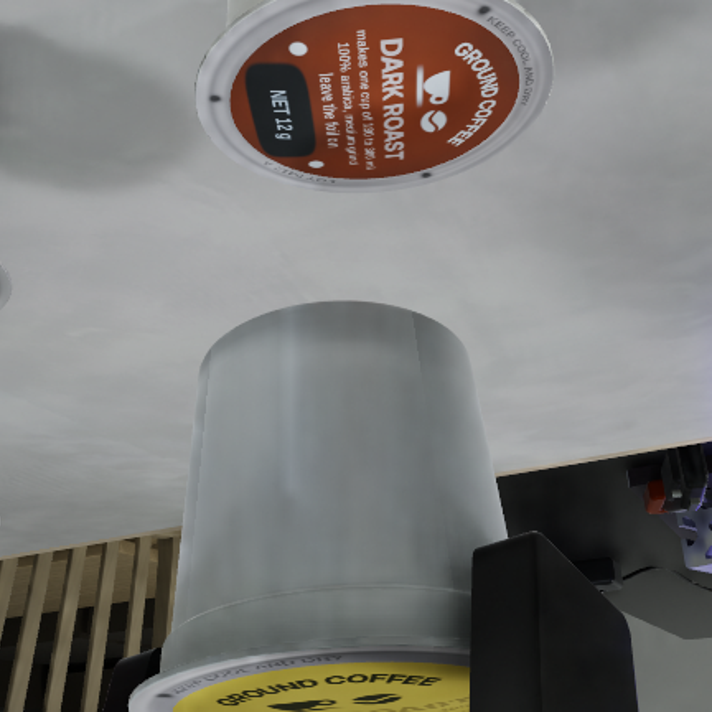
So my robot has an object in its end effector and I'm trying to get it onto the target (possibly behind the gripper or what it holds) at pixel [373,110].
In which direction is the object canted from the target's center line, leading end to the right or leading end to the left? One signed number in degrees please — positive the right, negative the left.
0.3
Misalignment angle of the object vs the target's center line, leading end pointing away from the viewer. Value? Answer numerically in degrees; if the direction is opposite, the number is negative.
9.3
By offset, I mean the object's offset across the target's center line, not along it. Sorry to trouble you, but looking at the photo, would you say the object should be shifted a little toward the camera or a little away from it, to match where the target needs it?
toward
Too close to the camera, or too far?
Too far.
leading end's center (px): (334, 372)
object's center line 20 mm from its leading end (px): (341, 508)
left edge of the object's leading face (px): (200, 381)
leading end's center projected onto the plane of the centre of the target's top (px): (321, 151)
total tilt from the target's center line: 9.3°
